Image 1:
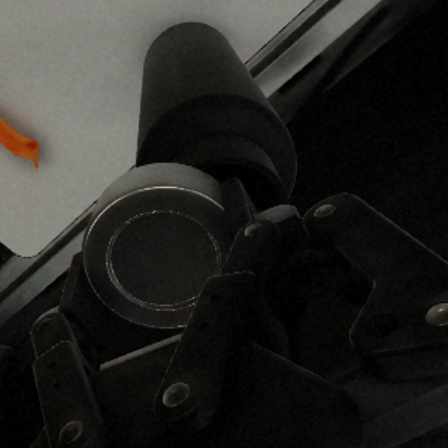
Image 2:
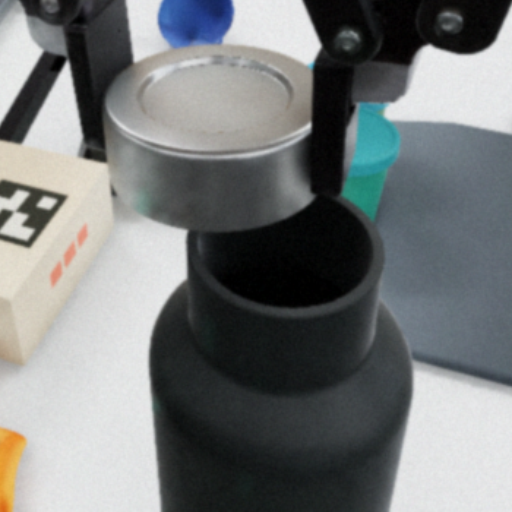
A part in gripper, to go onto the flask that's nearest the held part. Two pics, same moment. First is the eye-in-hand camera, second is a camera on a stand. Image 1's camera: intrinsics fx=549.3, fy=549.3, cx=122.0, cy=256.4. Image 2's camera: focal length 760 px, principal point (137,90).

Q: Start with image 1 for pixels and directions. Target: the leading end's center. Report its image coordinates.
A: (165,234)
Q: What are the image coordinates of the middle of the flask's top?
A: (225,216)
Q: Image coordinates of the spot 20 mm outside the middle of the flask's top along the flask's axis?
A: (231,241)
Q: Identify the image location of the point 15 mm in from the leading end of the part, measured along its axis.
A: (163,253)
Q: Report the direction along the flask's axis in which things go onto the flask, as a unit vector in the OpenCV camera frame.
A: [0.05, -0.51, 0.86]
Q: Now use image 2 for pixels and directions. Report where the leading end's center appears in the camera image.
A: (216,164)
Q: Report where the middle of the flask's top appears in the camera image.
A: (283,240)
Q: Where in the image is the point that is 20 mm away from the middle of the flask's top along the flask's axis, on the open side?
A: (287,177)
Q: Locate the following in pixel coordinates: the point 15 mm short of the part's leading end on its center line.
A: (215,114)
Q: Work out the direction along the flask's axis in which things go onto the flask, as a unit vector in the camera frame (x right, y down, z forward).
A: [0.06, 0.84, 0.53]
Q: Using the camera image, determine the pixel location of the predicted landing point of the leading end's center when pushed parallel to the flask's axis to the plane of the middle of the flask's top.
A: (216,196)
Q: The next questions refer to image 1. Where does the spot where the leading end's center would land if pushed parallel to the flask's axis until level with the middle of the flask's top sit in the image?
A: (164,221)
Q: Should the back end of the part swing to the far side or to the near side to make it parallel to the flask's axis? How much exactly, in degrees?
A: 2.4° to the far side
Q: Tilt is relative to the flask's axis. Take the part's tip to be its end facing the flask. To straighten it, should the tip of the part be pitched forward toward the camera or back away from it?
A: The tip should be pitched forward toward the camera.
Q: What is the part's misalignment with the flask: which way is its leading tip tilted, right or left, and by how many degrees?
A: Right, 2.7 degrees
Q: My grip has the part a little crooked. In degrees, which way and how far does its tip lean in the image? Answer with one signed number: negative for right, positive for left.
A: -2.7°
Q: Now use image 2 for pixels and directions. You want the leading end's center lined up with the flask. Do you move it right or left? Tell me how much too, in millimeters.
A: 17 mm right
